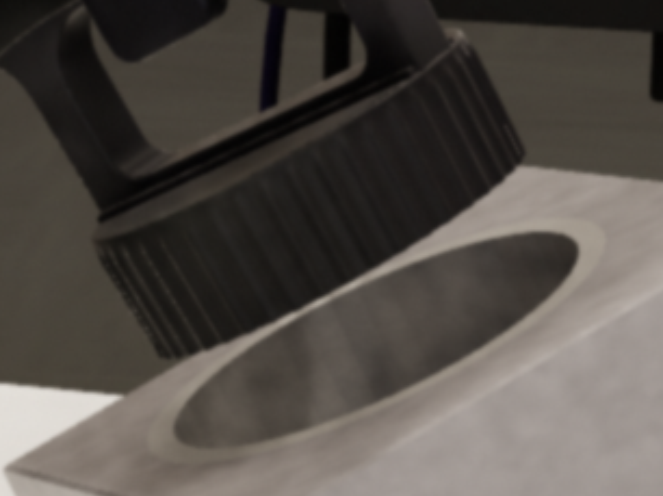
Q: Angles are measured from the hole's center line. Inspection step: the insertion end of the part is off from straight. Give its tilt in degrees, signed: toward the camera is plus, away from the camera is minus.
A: 6°
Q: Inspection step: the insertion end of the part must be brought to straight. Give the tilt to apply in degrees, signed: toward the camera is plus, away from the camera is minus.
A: -6°
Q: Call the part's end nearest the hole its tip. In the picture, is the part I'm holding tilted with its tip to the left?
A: No
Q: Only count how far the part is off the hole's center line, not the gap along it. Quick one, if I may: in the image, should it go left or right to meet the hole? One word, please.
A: left
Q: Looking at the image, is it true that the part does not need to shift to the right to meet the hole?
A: Yes
